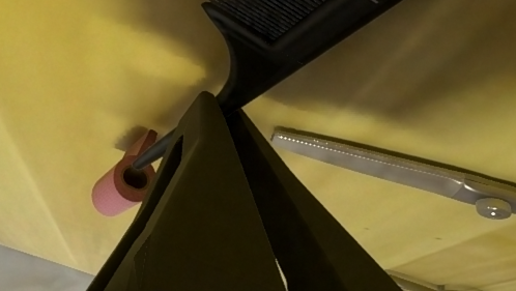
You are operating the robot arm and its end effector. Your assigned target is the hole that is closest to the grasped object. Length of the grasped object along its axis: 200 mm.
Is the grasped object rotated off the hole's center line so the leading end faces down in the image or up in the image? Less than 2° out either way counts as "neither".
neither

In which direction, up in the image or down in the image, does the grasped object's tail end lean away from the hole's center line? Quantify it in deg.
up, 1.4°
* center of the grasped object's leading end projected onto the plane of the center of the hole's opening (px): [131, 170]
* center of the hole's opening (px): [135, 178]
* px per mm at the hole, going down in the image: 2.6
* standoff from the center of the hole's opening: 6 mm

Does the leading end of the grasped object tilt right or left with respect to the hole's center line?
left

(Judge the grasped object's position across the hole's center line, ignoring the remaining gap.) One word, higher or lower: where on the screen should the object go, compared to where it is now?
lower

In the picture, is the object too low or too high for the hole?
It's too high in the picture.
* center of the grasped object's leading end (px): [135, 167]
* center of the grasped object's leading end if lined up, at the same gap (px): [139, 174]
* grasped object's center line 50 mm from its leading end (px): [195, 126]

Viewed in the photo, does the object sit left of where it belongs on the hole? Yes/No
Yes
